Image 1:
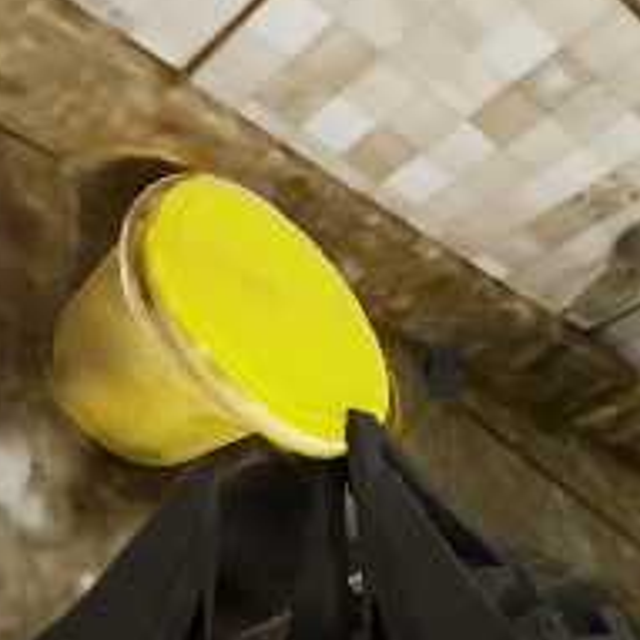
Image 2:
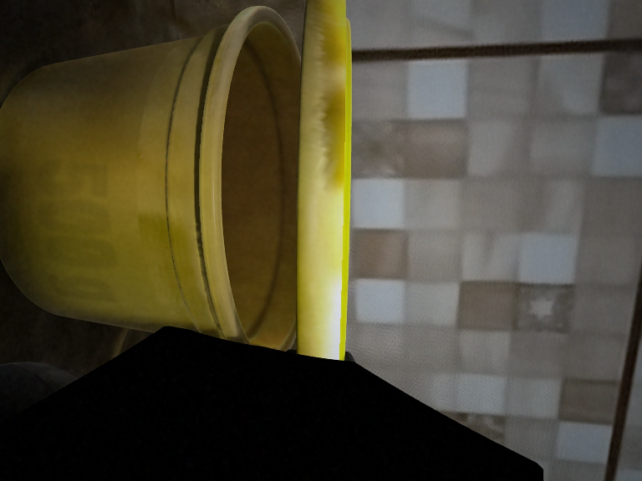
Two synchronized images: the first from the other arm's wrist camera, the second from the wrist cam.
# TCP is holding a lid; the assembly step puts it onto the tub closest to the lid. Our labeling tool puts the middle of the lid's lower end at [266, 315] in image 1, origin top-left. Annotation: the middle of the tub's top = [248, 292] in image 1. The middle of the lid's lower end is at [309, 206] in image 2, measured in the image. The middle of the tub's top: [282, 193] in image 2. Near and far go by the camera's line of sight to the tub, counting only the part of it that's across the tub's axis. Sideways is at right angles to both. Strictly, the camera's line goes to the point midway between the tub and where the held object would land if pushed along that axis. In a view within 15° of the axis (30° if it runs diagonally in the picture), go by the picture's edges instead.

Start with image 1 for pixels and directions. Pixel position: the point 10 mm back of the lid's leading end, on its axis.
[284, 300]

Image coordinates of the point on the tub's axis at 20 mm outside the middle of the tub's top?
[281, 268]

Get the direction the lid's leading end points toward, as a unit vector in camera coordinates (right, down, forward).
[-0.71, 0.59, 0.39]

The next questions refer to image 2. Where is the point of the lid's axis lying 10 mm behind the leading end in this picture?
[343, 207]

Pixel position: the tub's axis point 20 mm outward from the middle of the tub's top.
[342, 193]

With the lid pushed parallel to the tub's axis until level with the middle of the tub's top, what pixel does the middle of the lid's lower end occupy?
[266, 206]

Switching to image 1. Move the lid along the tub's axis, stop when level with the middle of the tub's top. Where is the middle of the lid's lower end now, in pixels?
[244, 331]

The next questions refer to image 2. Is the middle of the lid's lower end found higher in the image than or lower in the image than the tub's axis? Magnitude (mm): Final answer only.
lower, 4.2 mm

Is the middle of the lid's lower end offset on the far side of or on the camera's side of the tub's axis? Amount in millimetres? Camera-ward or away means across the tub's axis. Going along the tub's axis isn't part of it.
camera's side, 18.4 mm

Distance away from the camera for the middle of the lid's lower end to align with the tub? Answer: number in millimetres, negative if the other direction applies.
18.4

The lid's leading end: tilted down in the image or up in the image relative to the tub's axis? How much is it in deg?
up, 0.8 degrees

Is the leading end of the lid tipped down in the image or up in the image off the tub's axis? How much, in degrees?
up, 0.8 degrees

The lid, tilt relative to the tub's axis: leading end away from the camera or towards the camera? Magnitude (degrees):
towards, 10.5 degrees

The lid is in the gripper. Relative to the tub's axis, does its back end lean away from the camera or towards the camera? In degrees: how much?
away, 10.5 degrees
